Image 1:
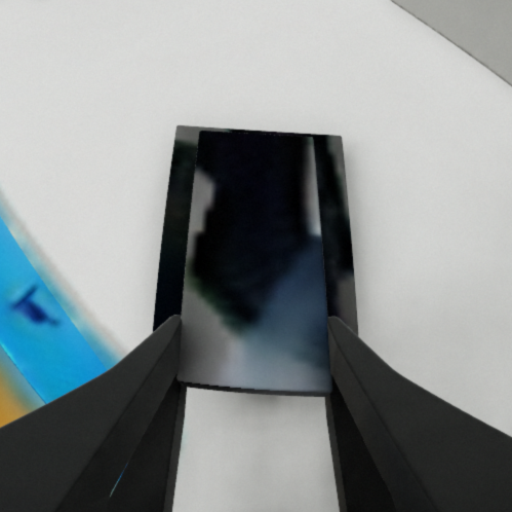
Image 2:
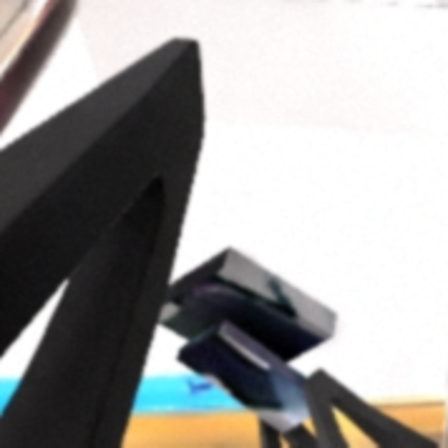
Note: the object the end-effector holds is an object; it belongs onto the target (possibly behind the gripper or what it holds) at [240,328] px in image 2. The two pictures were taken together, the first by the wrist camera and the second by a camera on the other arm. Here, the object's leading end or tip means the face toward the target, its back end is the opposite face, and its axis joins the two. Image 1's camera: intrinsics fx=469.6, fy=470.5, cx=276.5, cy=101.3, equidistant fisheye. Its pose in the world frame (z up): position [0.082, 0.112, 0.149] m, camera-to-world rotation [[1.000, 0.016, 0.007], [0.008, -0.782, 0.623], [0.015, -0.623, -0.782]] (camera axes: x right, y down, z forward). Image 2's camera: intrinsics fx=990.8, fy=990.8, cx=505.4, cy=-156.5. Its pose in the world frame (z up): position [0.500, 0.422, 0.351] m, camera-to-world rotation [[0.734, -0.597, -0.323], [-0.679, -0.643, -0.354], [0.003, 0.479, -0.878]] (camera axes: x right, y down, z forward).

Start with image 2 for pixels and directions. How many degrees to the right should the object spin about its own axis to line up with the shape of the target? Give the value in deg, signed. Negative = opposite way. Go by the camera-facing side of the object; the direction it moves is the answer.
1

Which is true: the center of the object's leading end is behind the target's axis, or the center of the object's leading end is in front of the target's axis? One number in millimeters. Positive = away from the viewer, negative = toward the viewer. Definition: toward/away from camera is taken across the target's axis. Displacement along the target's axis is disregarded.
7.2

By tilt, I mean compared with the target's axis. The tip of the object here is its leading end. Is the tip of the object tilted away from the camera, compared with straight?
Yes

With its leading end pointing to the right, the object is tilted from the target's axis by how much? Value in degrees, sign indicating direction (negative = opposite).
5

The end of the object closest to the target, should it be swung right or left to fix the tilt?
It should be swung left.

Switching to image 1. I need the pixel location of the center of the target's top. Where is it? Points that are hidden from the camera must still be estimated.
(255, 229)

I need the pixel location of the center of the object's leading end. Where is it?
(255, 257)

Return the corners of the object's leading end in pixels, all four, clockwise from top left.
(201, 146), (310, 146), (328, 396), (181, 395)

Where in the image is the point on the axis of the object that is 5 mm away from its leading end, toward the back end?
(254, 249)

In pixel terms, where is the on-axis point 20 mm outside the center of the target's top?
(253, 200)

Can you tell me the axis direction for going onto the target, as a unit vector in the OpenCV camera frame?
[-0.02, 0.62, 0.78]

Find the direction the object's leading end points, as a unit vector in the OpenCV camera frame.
[-0.03, 0.70, 0.72]

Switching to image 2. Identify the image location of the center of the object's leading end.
(256, 370)

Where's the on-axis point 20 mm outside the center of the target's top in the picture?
(231, 363)

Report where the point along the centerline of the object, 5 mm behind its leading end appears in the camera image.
(253, 379)

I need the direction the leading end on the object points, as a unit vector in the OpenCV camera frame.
[0.06, -0.41, 0.91]

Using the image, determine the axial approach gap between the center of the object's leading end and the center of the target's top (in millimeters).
16.7

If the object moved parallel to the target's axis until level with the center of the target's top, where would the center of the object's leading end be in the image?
(263, 340)

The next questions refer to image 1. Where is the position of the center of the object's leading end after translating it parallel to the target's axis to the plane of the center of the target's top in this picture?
(256, 276)
